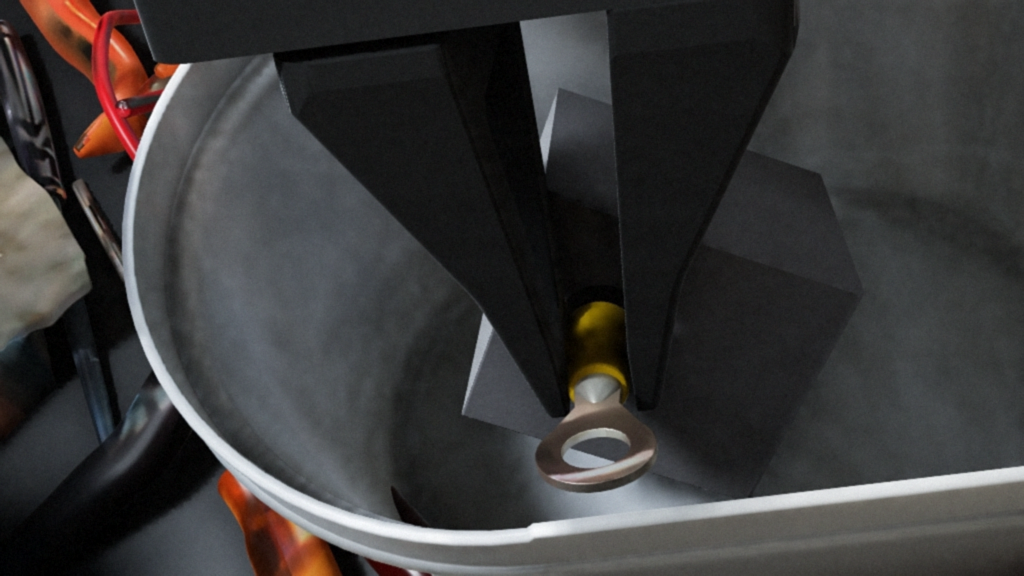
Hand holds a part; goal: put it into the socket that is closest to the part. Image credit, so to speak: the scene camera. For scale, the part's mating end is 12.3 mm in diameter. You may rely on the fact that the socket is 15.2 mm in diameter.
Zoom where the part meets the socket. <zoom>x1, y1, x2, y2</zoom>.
<zoom>410, 220, 730, 540</zoom>
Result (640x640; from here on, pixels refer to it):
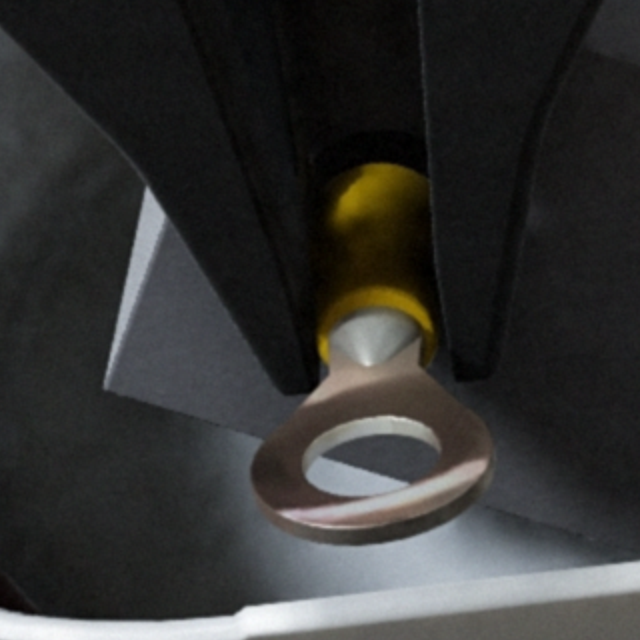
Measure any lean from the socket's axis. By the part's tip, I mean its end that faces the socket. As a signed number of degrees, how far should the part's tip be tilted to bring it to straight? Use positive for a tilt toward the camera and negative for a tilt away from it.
+5°
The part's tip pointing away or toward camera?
away
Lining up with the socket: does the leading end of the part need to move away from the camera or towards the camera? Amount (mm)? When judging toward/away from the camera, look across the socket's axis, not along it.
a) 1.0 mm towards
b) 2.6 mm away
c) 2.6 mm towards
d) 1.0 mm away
b
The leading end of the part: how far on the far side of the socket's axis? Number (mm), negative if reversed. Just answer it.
-2.6
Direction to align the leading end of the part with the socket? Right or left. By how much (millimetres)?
0.2 mm right
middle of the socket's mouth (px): (383, 204)
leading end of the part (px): (380, 226)
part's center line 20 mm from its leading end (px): (376, 346)
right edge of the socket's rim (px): (470, 207)
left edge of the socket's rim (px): (297, 201)
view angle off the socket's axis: 31°
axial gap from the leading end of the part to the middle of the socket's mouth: 7.8 mm
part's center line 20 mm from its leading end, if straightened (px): (375, 364)
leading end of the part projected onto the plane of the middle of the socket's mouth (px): (382, 179)
